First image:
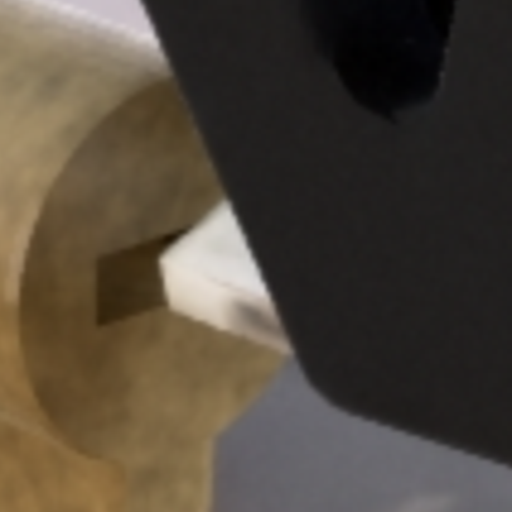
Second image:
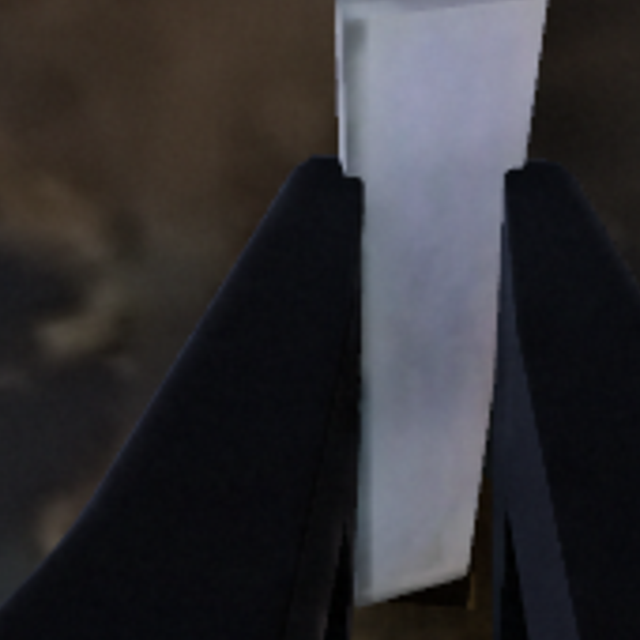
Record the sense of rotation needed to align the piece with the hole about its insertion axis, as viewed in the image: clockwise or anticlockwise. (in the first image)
clockwise
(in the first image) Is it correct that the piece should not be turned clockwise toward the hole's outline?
No
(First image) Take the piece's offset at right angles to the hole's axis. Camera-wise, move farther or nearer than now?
Farther
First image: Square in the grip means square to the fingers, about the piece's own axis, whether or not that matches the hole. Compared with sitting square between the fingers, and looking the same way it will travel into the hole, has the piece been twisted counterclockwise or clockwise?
counterclockwise
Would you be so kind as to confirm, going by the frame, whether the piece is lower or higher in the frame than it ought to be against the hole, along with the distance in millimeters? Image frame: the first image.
Higher, 1 mm
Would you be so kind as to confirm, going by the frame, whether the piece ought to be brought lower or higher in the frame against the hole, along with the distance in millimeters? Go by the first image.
Lower, 1 mm
